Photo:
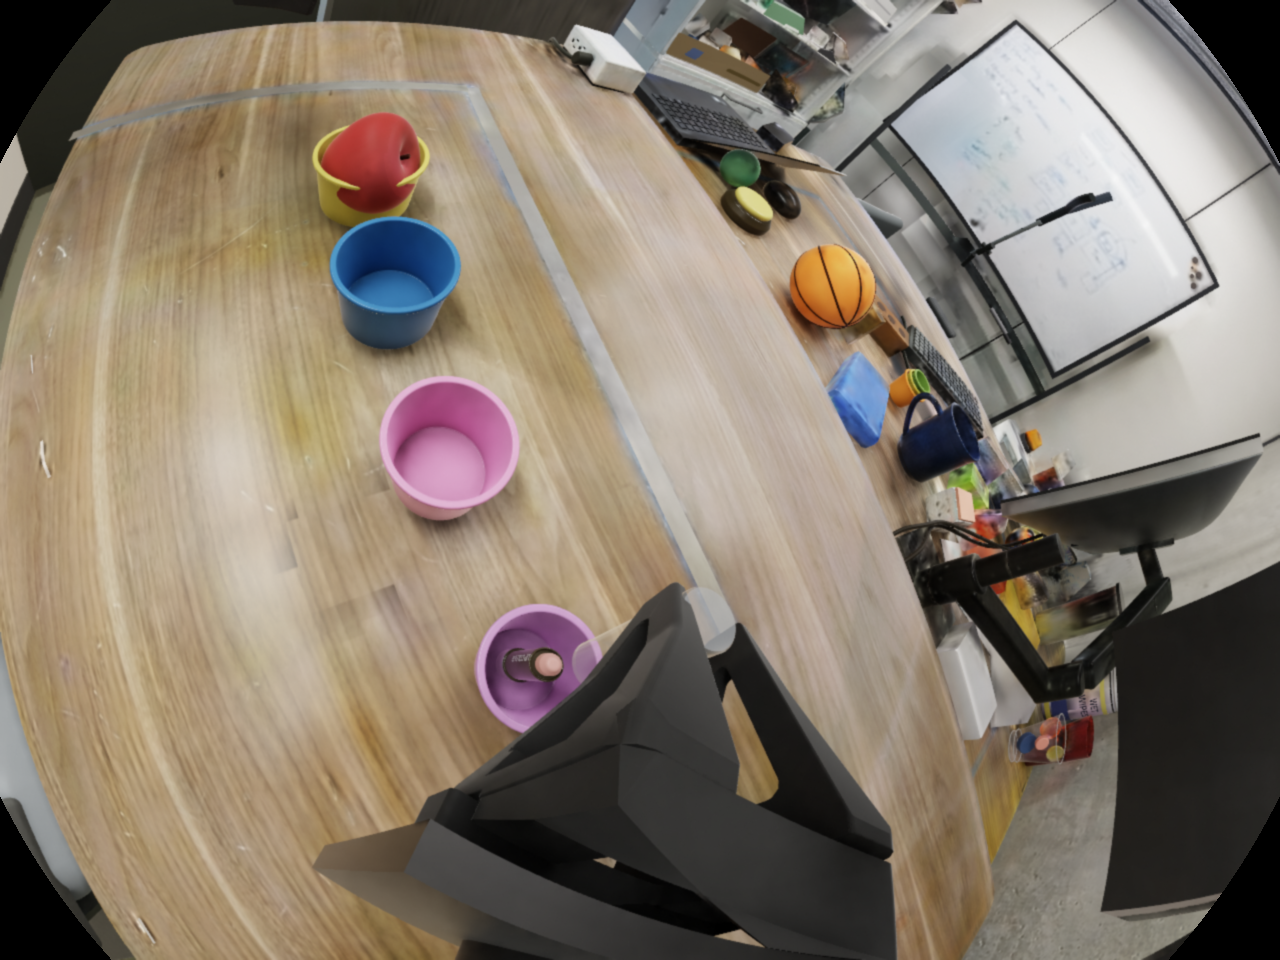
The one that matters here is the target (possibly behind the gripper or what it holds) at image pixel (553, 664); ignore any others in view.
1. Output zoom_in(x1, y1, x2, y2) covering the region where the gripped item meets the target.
zoom_in(520, 600, 630, 710)
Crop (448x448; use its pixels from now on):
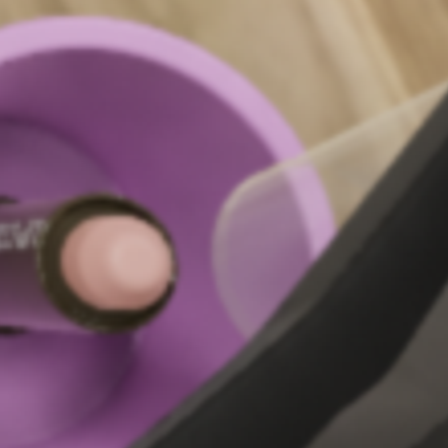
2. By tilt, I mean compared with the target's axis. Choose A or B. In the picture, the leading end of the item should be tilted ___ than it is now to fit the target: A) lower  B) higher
B
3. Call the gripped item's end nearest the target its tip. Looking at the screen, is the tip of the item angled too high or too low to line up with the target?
Too low
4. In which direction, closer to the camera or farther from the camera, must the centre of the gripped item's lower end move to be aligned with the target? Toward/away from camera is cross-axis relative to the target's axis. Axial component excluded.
Closer
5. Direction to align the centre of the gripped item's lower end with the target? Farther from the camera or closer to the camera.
Closer
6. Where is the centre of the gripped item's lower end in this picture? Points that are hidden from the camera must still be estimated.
[315, 271]
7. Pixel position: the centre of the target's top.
[138, 261]
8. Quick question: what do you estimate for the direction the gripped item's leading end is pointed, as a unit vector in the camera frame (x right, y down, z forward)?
[-0.57, 0.48, 0.66]
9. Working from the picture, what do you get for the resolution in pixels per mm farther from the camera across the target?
9.2
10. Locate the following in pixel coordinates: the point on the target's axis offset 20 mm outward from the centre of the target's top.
[210, 260]
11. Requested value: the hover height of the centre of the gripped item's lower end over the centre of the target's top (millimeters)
36.1 mm
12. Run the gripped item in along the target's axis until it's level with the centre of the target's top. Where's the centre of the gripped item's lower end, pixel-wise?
[168, 273]
